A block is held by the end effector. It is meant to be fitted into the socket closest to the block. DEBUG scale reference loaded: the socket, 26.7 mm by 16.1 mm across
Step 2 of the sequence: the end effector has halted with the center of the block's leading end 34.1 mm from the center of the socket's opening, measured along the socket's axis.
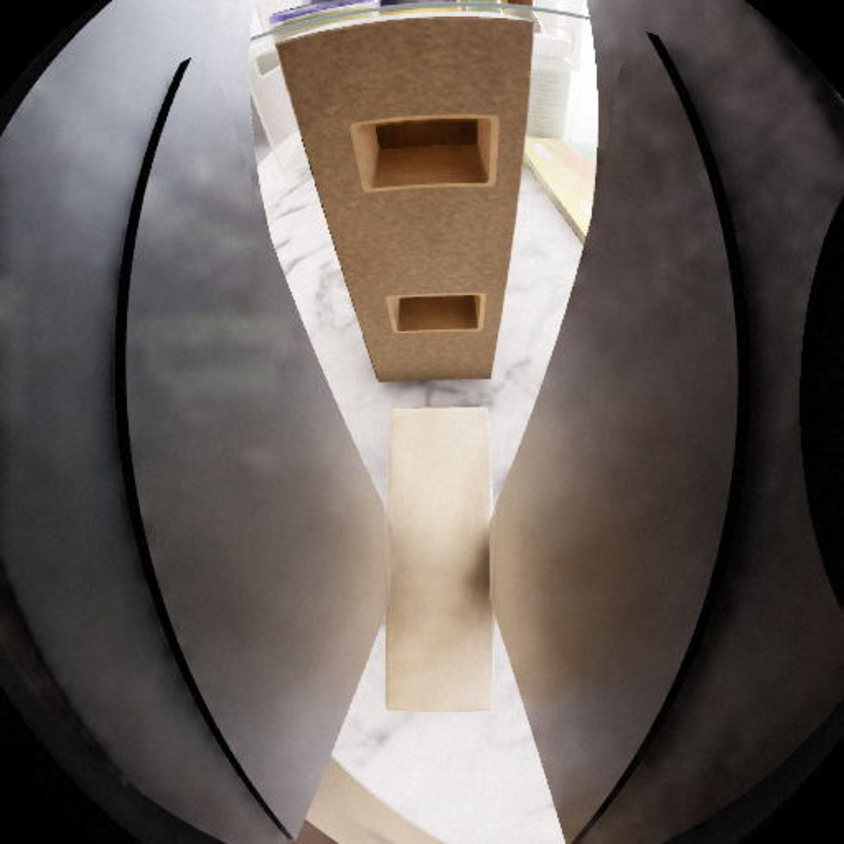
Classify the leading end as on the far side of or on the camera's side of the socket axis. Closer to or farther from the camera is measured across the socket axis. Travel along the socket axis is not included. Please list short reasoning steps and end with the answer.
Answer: Leading end at [439, 417], socket at [436, 313]
Gap along the axis ≈ 34.1 mm
Pushed straight in, it lands at [437, 321]
Its miss has a component of 7.4 px away from the camera
Scale that way ≈ 2.06 px/mm
Offset = 7.4 / 2.06 = 3.6 mm
=> Far side
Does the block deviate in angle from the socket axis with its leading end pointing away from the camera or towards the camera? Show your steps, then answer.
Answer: If it were straight, the block would be seen about 65° from end-on
It's seen about 68° from end-on
Its back end leans 68 - 65 = 3° away from the camera, so its leading end points towards the camera
=> Towards
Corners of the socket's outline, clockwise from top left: [390, 298], [481, 295], [478, 328], [397, 331]
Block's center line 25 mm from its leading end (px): [440, 509]
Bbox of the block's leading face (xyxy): [391, 406, 488, 427]
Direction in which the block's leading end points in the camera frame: [0.01, -0.93, 0.37]
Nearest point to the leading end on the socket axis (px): [438, 411]
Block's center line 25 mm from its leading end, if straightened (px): [441, 508]
